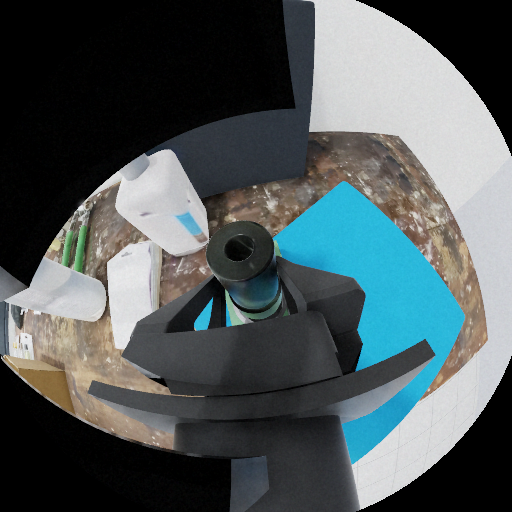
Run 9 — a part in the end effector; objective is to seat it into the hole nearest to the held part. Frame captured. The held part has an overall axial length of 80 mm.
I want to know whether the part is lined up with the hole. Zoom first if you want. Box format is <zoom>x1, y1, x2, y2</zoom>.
<zoom>210, 220, 330, 340</zoom>
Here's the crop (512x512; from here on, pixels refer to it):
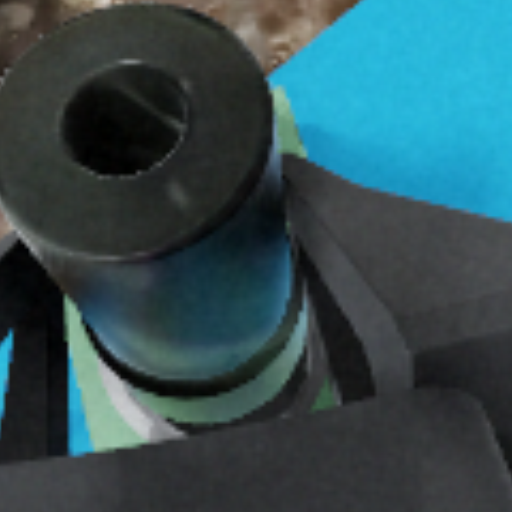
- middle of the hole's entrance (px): (212, 339)
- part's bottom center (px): (204, 322)
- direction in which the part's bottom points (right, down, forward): [0.13, 0.51, 0.85]
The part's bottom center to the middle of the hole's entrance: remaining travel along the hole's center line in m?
Unclear when looking along the axis: roughly 0.0070 to 0.0260 m. A look from the side would help.
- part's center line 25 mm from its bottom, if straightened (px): (192, 302)
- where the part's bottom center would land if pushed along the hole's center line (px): (208, 330)
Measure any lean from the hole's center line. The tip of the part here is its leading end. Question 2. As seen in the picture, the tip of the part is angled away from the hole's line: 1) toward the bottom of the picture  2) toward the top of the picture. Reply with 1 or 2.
1
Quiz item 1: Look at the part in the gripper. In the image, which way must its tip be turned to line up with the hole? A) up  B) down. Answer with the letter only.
A
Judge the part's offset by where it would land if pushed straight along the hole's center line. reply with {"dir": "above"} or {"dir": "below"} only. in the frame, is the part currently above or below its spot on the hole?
{"dir": "above"}
